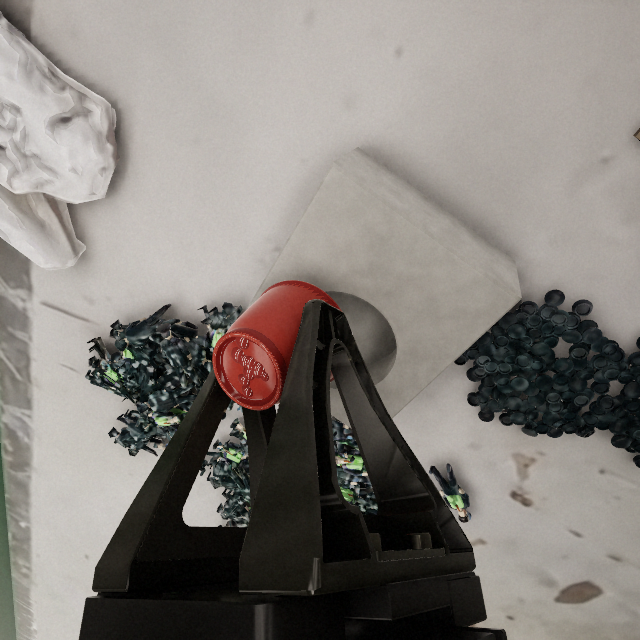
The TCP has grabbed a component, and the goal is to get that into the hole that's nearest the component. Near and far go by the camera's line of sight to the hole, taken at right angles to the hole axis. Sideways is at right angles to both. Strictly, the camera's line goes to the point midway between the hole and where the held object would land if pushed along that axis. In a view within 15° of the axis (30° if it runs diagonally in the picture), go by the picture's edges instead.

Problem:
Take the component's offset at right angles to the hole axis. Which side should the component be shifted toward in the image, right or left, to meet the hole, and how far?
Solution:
Right, 14 mm
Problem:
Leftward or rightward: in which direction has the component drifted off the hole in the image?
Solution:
Leftward
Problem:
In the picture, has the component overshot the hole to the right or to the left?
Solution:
It has overshot to the left.
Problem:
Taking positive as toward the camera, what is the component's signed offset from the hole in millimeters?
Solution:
+3 mm
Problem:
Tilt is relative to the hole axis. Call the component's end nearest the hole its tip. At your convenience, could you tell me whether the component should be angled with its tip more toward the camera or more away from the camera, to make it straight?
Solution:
Toward
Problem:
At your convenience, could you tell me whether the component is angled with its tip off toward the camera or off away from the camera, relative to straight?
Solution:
Away
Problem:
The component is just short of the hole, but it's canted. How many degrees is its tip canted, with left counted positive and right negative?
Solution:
-12°
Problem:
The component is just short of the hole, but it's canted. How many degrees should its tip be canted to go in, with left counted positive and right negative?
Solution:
+12°
